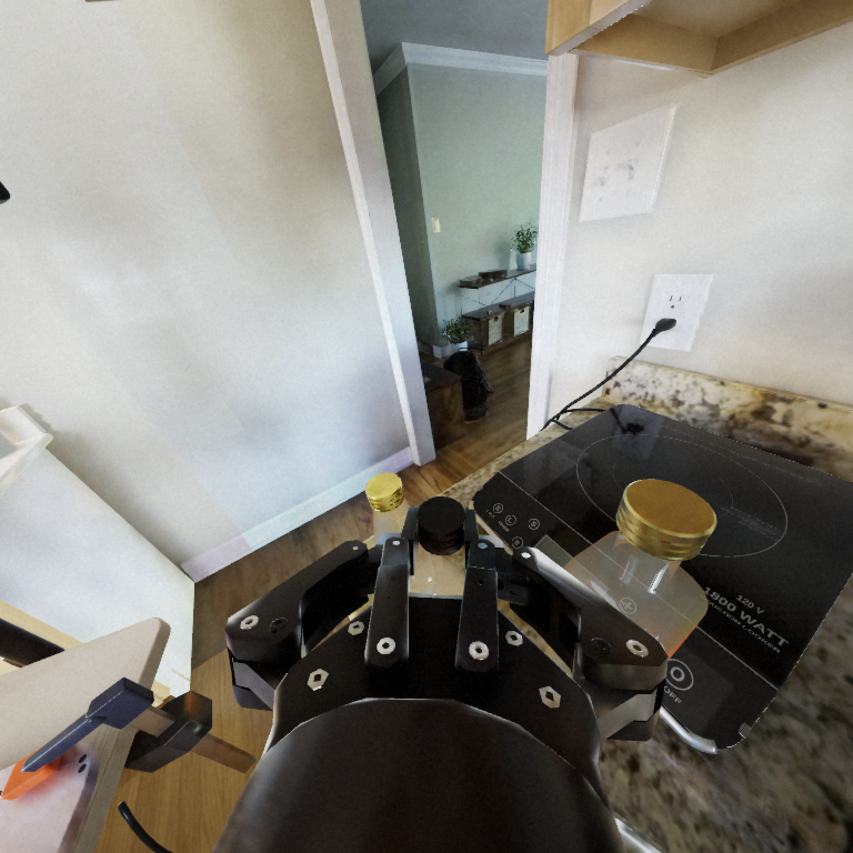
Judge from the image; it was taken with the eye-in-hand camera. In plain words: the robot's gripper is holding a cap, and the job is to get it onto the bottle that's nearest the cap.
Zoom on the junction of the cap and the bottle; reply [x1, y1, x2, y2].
[360, 490, 490, 620]
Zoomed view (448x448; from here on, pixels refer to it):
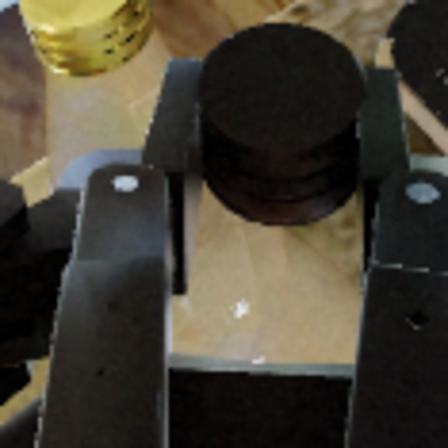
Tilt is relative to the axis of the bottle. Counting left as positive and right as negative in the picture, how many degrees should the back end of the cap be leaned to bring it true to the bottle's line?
6°
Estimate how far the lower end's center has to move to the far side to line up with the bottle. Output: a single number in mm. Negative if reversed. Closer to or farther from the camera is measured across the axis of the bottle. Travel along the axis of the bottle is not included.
+5
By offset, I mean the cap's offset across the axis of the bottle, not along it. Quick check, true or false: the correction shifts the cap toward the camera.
False
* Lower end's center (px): (282, 152)
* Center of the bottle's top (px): (216, 228)
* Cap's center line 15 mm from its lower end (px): (281, 95)
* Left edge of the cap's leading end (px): (199, 167)
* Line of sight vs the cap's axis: 37 degrees
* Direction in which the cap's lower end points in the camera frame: [0.04, 0.84, 0.53]
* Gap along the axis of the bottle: 24 mm
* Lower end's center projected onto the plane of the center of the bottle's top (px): (296, 231)
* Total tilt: 6 degrees
